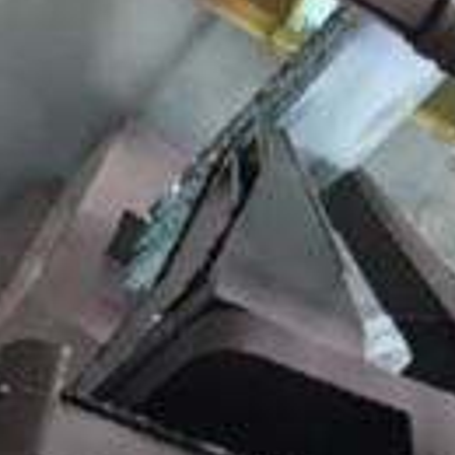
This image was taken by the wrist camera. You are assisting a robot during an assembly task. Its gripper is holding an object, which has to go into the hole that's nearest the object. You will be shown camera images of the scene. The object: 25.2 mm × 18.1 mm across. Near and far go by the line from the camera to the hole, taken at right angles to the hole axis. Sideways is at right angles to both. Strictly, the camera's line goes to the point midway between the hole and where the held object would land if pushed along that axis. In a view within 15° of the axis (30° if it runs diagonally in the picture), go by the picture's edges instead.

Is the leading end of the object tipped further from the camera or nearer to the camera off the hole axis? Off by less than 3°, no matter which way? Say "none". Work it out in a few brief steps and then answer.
If it were straight, the object would be seen about 47° from end-on
It's seen about 46° from end-on
Its rear end leans 47 - 46 = 1° nearer to the camera, so its leading end points further from the camera
Final answer: none

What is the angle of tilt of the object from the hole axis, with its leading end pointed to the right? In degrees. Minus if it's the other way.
+1

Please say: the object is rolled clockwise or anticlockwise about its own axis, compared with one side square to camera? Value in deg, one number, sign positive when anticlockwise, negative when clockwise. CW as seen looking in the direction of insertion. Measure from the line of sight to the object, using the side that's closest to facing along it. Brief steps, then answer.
Across its leading end, its midline runs from (131, 245) to (199, 286)
Square to the camera, that would run from (136, 238) to (194, 294)
So it's rolled about 18° anticlockwise
Final answer: +18

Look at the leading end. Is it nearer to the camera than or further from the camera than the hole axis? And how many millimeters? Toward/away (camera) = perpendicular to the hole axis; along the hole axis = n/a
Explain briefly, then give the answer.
Leading end at (165, 266), hole at (145, 270)
Gap along the axis ≈ 7.2 mm
Pushed straight in, it lands at (148, 282)
Its miss has a component of 6.5 px nearer to the camera
Scale that way ≈ 3.02 px/mm
Offset = 6.5 / 3.02 = 2.2 mm
Final answer: 2.2 mm nearer

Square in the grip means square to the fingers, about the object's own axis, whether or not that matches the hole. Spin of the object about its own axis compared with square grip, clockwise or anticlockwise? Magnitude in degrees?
8° clockwise

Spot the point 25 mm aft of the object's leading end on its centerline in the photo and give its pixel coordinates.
(225, 205)
